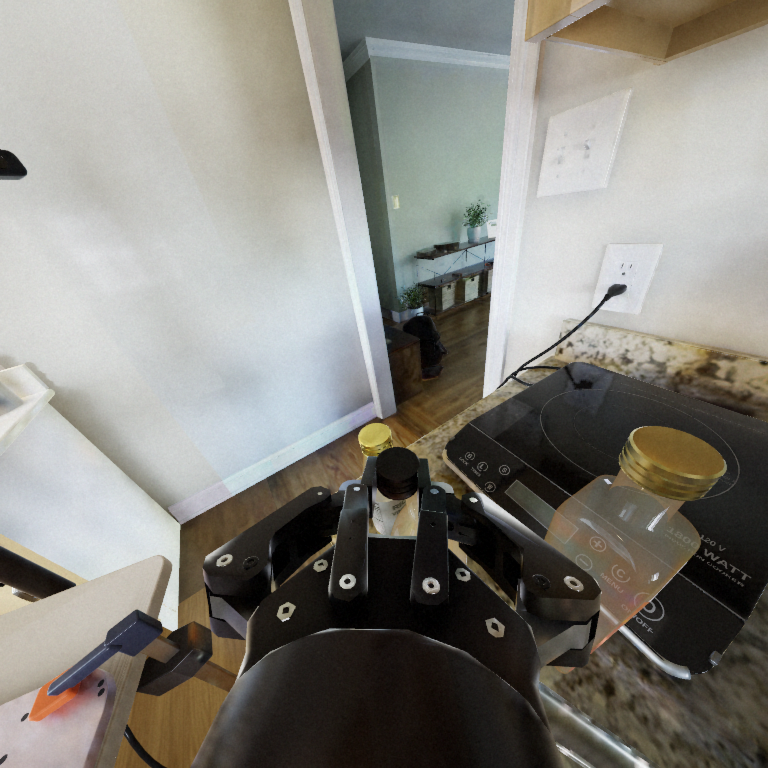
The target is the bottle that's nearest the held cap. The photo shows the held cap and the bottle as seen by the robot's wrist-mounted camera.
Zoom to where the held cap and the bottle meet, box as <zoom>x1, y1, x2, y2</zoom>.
<zoom>330, 410, 470, 550</zoom>
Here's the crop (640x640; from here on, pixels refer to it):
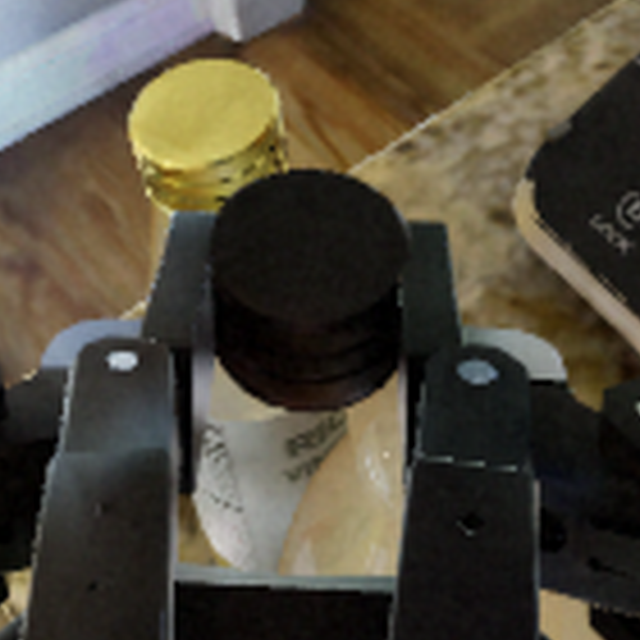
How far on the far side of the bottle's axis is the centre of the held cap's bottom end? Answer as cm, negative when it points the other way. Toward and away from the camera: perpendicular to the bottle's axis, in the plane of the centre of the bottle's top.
-0.05
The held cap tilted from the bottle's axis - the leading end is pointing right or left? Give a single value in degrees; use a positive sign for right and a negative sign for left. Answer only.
-6
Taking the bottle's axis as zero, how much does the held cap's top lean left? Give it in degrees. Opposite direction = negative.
-6
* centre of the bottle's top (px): [423, 403]
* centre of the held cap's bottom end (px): [309, 323]
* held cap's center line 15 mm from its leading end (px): [308, 255]
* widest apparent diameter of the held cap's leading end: 199 px
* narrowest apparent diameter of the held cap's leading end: 168 px
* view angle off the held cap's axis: 37°
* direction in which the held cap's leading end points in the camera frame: [0.04, 0.84, 0.53]
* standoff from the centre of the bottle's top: 2.45 cm
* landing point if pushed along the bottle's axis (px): [326, 418]
